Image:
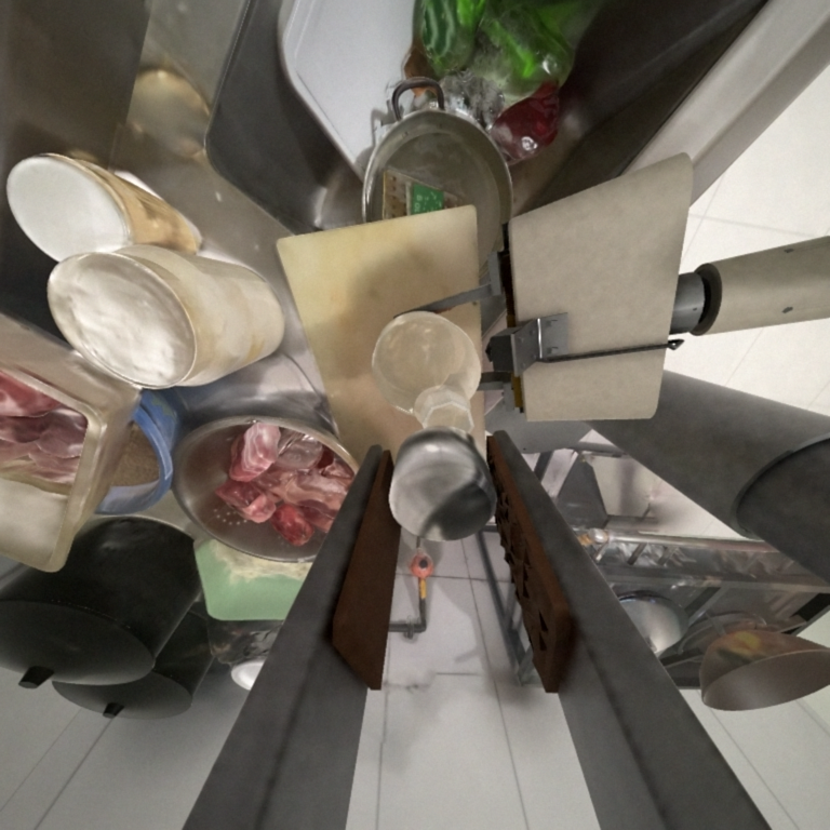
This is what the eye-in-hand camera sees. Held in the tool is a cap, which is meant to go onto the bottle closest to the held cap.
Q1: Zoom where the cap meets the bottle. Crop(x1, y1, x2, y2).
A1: crop(310, 320, 540, 550)
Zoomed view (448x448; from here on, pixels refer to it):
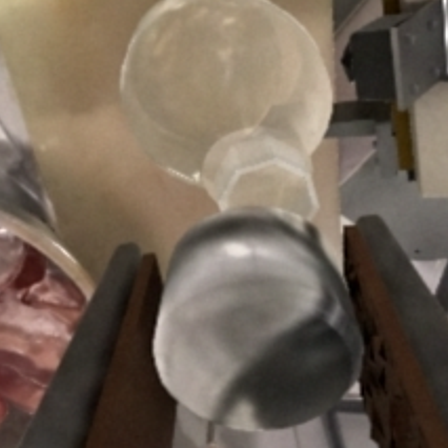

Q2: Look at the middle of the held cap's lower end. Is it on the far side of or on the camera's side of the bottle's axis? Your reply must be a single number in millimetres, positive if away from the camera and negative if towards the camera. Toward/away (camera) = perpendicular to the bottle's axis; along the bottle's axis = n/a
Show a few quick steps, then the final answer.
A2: Leading end at (253, 278), bottle at (269, 205)
Gap along the axis ≈ 34.9 mm
Pushed straight on, it lands at (235, 191)
Its miss has a component of 22.3 px towards the camera
Scale that way ≈ 3.7 px/mm
Offset = 22.3 / 3.7 = 6.0 mm
So: -6.0

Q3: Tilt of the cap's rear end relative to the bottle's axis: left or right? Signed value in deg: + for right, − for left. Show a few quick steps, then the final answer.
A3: Leading end at (253, 278)
20 mm back along its center line: (257, 372)
If it were straight, that would be at (270, 364)
The difference has a component of 14.3 px left
At about 7.2 px/mm, that's 14.3 / 7.2 = 2.0 mm
Its rear end leans asin(2.0 / 20) = 6° that way, so its leading end points right
So: -6
